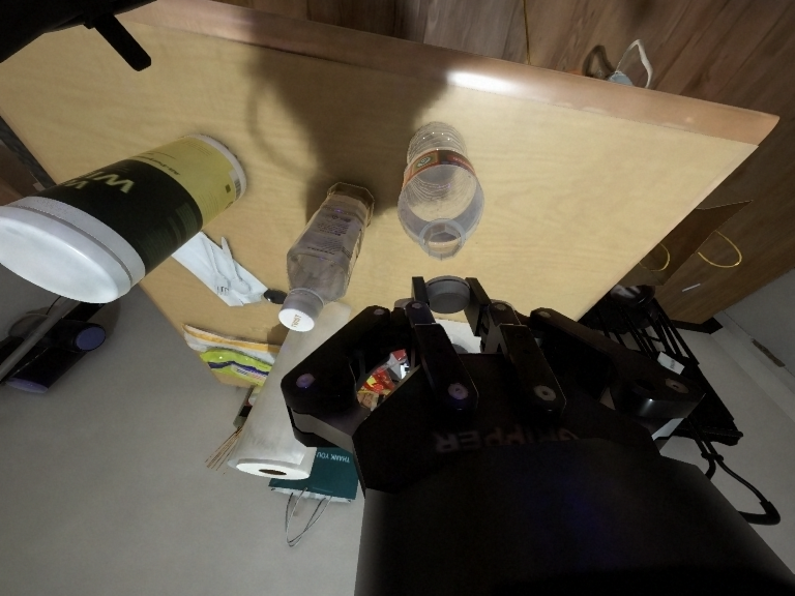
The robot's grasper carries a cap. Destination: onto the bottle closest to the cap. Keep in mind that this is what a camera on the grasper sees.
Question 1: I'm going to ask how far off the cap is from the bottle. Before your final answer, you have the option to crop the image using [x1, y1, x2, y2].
[390, 180, 530, 320]
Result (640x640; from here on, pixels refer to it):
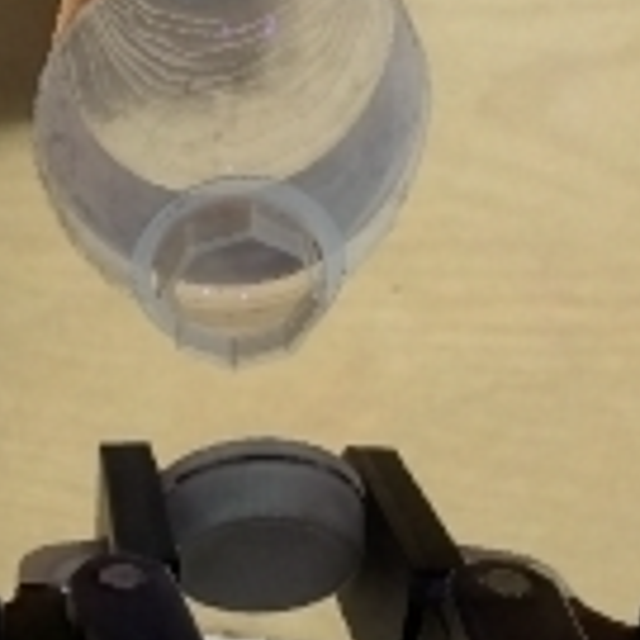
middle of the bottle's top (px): (242, 304)
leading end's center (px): (251, 500)
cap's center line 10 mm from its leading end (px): (258, 559)
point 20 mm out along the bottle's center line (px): (248, 390)
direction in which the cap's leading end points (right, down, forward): [0.02, -0.81, 0.59]
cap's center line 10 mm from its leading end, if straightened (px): (255, 551)
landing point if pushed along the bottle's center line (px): (244, 391)

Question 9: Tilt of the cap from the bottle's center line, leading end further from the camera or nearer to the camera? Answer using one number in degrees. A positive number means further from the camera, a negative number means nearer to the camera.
-9

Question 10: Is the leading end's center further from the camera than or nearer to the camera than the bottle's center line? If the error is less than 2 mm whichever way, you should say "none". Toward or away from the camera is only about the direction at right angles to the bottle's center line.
further

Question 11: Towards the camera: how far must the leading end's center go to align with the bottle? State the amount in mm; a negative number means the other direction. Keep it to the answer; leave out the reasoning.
+15.7
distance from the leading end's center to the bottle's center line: 15.7 mm
